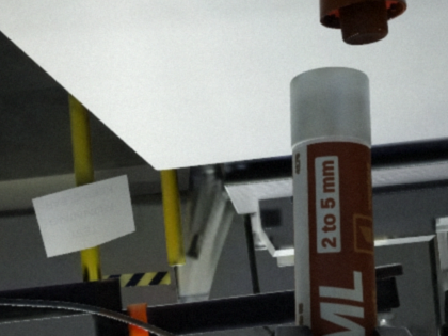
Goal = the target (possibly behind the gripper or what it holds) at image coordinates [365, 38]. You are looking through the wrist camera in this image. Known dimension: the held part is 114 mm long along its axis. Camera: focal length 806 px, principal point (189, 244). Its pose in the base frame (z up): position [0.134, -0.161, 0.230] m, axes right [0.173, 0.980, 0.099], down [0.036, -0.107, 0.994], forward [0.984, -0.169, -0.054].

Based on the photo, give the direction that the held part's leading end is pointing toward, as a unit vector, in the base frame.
[0.15, 0.08, -0.99]
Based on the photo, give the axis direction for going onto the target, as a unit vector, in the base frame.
[0.00, 0.00, -1.00]
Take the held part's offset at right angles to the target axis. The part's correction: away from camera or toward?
Toward the camera.
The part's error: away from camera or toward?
Away from the camera.
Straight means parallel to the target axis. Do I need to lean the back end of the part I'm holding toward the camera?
No.
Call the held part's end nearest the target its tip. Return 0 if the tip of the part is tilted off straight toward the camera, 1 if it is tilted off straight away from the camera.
1
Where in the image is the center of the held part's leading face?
(329, 81)
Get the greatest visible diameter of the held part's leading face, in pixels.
79
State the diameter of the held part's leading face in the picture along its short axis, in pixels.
29
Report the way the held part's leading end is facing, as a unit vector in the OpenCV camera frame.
[0.01, -0.98, 0.18]
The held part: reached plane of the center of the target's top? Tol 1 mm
No
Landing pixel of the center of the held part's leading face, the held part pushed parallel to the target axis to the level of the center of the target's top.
(325, 49)
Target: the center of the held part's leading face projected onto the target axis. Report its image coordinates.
(369, 71)
